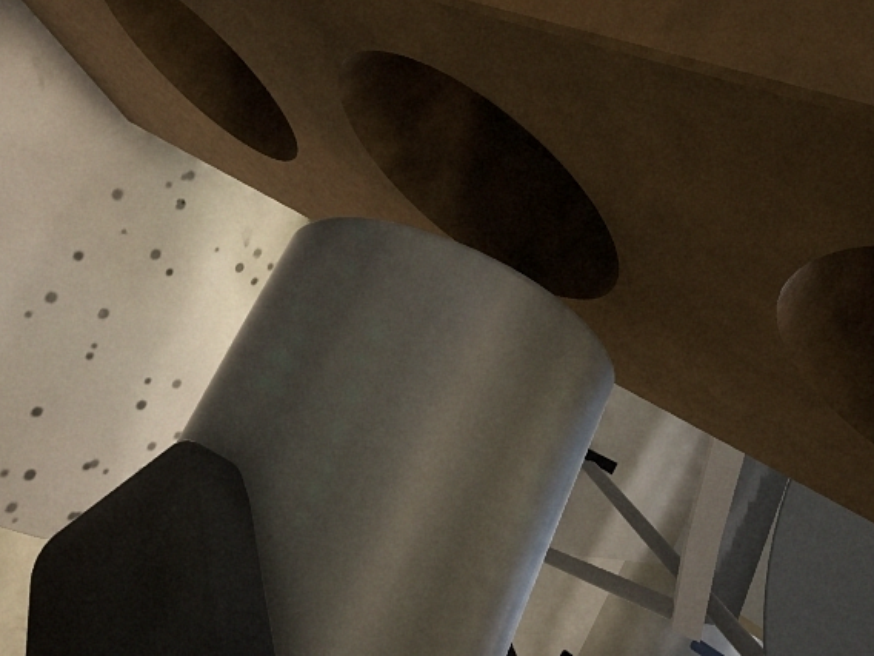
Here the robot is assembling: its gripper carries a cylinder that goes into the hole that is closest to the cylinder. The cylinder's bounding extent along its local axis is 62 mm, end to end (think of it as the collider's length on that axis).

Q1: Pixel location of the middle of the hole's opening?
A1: (470, 185)

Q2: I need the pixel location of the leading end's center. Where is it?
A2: (451, 312)

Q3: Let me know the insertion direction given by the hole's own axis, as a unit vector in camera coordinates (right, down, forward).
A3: [0.62, -0.75, 0.24]

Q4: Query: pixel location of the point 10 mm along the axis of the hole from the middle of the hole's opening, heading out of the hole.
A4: (423, 243)

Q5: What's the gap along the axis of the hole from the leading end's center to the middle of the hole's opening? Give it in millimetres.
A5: 14.9 mm

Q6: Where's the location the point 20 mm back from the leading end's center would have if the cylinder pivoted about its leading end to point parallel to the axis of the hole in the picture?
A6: (349, 440)

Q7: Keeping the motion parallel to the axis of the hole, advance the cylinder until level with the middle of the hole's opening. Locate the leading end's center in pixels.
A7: (521, 223)

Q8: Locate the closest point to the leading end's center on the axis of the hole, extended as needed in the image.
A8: (399, 272)

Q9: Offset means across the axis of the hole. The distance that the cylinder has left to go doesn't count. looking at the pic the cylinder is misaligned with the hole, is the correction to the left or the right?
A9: to the left

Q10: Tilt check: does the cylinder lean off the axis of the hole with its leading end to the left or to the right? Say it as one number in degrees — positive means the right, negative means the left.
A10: -13

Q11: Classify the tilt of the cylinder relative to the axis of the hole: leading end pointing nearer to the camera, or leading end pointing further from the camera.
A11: Further

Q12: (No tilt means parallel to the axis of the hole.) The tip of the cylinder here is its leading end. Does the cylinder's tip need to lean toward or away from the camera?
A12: It needs to lean toward the camera.

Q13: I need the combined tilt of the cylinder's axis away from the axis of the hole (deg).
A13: 14
